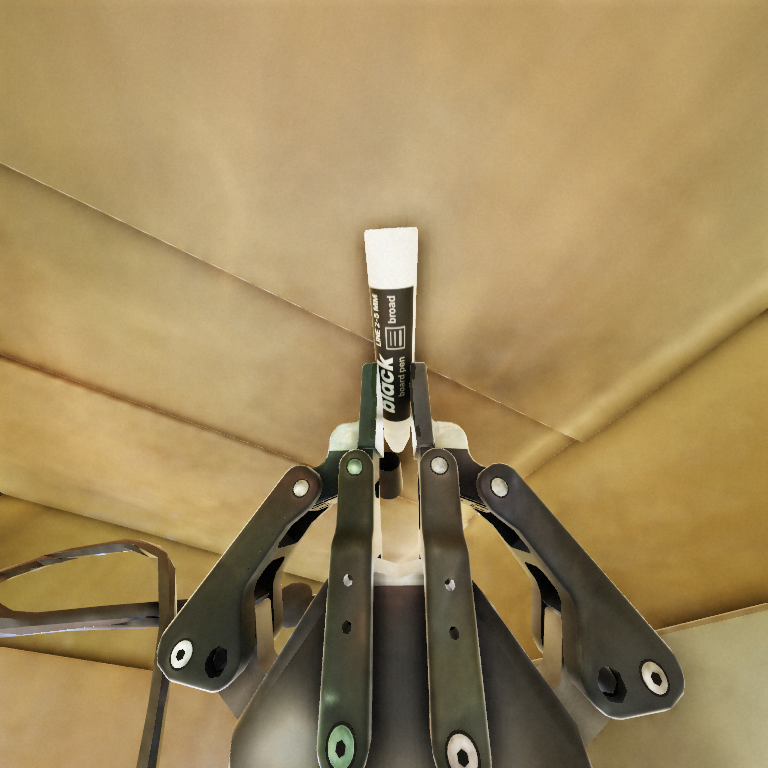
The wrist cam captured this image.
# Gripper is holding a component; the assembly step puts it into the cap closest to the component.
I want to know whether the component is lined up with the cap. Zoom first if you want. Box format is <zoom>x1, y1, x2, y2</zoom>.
<zoom>340, 360, 480, 500</zoom>
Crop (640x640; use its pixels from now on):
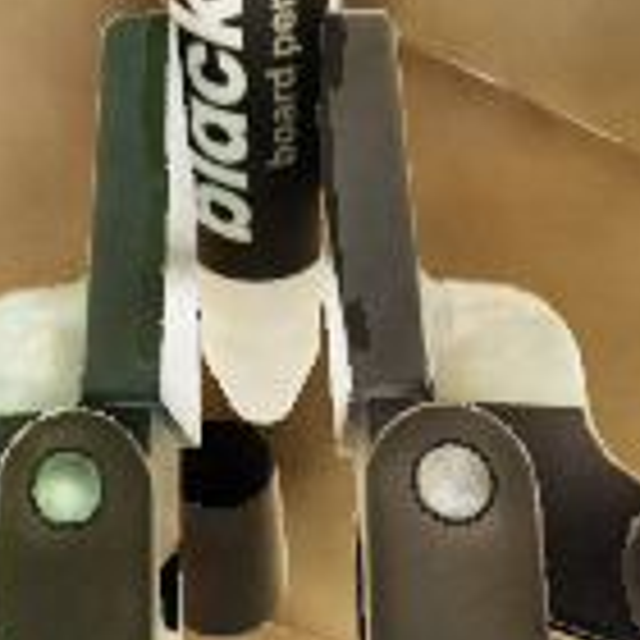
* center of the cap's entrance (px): [217, 463]
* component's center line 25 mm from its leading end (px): [258, 254]
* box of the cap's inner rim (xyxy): [162, 422, 273, 508]
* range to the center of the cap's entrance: 15.2 cm
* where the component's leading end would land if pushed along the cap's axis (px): [262, 442]
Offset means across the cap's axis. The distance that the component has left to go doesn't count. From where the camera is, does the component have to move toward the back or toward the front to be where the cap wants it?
front
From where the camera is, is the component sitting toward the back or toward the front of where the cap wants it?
back
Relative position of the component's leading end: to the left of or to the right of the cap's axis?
right
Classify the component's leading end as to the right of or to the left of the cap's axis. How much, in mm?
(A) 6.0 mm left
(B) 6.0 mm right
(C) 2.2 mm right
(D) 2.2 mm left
B
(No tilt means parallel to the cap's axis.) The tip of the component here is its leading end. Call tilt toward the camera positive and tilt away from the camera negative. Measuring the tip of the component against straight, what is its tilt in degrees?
-4°
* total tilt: 4°
